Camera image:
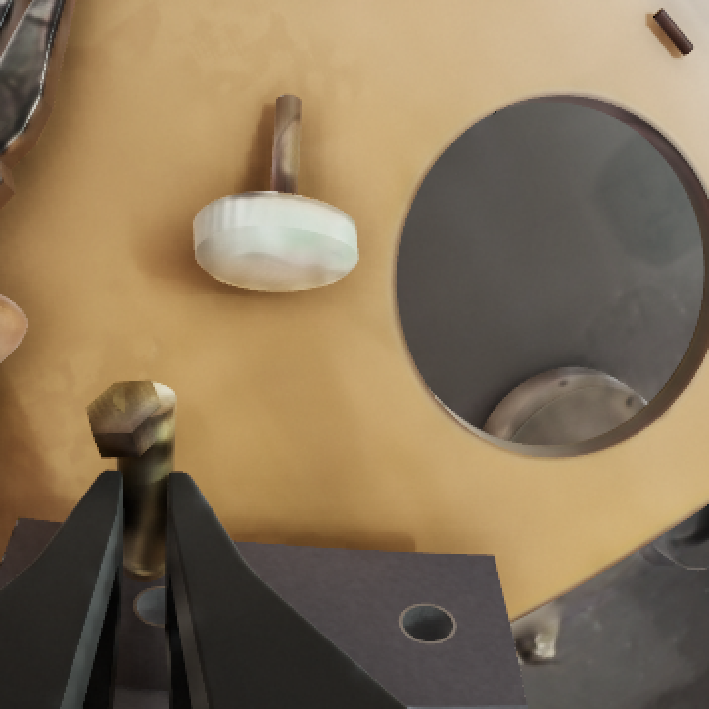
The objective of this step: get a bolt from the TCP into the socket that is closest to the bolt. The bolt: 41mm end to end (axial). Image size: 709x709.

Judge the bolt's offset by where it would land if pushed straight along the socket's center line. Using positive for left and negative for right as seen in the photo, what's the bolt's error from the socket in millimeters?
+3.5 mm
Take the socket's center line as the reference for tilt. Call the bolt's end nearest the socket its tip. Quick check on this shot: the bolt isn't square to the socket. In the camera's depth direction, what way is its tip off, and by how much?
Away from the camera, 4.4°
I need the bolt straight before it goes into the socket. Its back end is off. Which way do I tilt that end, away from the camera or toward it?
Away from the camera.
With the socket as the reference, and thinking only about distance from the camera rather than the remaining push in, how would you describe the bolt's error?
Further from the camera than the target
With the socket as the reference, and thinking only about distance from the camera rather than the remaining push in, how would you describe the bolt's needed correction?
Closer to the camera
